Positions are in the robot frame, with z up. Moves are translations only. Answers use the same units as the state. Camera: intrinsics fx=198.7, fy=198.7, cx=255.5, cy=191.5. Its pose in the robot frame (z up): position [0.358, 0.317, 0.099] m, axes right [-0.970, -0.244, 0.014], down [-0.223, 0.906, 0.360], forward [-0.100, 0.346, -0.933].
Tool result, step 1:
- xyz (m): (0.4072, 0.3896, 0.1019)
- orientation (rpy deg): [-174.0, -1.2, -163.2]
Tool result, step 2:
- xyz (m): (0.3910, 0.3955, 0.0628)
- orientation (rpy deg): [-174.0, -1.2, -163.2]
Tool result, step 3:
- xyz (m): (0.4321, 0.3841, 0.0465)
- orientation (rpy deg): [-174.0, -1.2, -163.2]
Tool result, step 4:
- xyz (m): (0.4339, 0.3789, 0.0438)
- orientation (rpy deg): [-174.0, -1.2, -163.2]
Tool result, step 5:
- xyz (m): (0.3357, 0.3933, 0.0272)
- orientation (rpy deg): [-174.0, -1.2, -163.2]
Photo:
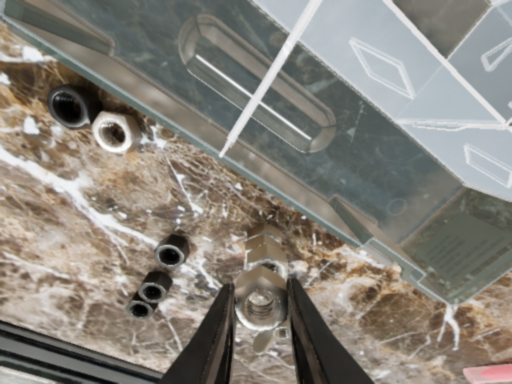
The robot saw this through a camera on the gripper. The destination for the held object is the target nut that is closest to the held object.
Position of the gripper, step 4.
(0.4339, 0.3789, 0.0438)

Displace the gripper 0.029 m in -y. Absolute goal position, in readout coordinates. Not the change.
(0.3357, 0.3643, 0.0272)

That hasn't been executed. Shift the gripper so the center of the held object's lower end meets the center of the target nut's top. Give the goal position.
(0.3305, 0.3962, 0.0127)
